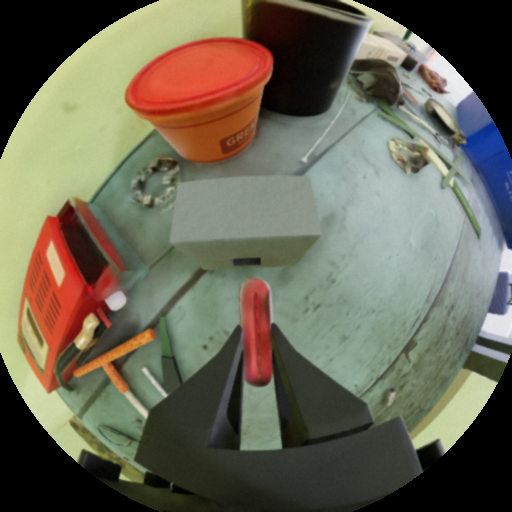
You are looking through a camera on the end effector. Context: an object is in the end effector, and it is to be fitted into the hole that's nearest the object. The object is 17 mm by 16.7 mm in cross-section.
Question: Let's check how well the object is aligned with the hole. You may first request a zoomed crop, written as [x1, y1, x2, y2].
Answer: [170, 240, 320, 390]
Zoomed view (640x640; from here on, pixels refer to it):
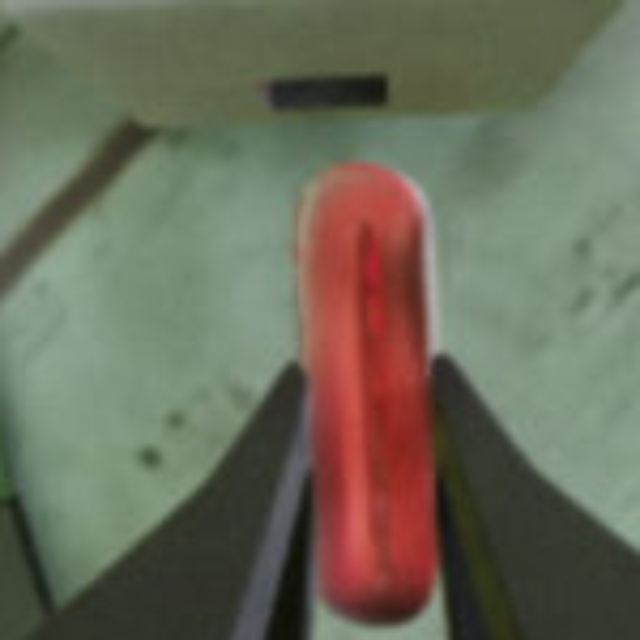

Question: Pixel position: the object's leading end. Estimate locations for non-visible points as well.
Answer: (364, 166)

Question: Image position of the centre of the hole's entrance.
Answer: (327, 94)

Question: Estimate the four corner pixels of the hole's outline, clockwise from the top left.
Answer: (254, 80), (393, 74), (390, 105), (270, 111)

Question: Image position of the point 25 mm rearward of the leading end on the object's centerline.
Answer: (371, 345)

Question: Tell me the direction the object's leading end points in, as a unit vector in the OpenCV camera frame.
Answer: [-0.04, -0.98, 0.19]

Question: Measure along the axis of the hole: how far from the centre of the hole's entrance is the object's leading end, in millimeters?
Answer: 10.1 mm

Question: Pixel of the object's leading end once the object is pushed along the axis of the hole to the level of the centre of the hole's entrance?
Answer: (361, 95)

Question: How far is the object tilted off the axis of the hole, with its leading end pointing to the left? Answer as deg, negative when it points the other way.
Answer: -0.4

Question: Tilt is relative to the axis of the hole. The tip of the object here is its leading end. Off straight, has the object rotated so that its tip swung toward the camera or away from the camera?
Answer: Toward the camera

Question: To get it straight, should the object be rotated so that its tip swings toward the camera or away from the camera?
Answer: Away from the camera

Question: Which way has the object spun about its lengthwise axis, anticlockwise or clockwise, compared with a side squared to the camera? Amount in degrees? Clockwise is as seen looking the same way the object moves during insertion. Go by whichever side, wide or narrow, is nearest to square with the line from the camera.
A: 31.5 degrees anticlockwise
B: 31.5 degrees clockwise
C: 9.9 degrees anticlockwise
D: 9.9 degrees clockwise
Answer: C

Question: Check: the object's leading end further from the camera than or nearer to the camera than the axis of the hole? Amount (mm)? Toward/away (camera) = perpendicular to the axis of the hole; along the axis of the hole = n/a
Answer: Can't tell exactly from this view: somewhere between 7.0 mm nearer and 4.0 mm further. A closer look or another angle would help.
